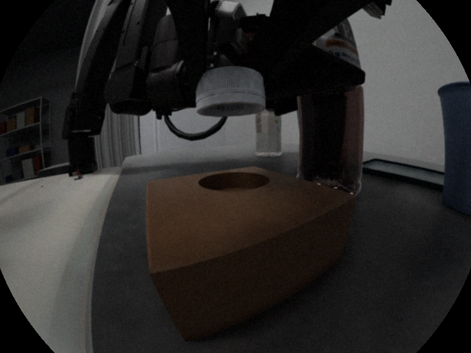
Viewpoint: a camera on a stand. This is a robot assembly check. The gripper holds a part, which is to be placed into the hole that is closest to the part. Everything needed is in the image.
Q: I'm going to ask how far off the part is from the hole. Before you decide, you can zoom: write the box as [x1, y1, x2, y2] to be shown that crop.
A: [120, 30, 300, 210]
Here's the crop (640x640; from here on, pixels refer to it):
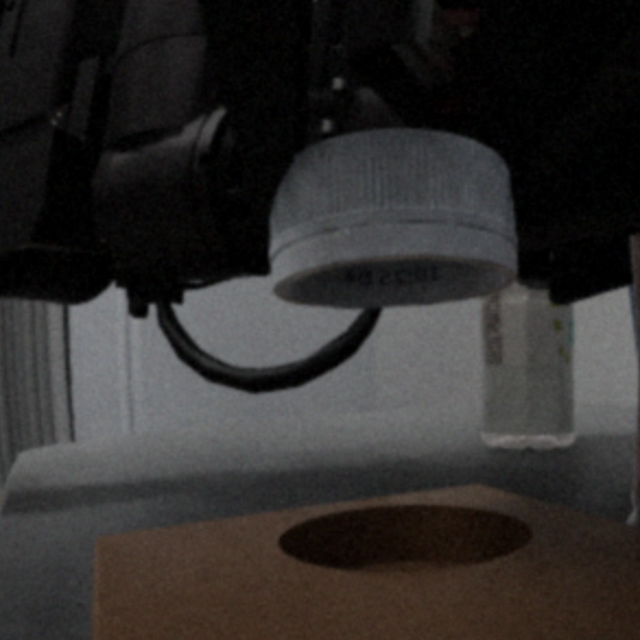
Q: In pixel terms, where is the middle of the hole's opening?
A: (405,532)
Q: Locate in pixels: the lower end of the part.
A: (395,287)
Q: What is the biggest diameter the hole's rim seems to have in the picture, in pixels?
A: 253
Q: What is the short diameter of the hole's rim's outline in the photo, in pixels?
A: 66
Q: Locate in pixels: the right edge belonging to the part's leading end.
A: (516,283)
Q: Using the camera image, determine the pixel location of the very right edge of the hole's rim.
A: (529,527)
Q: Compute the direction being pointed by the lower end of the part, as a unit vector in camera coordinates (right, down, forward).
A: [0.06, 0.98, 0.17]
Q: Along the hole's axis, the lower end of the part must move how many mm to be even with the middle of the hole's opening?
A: 31.1 mm
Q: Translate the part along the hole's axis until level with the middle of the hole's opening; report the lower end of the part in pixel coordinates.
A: (403,532)
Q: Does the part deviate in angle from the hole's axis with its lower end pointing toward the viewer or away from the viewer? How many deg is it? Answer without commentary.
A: 4° toward
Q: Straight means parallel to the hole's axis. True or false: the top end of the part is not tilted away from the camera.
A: False
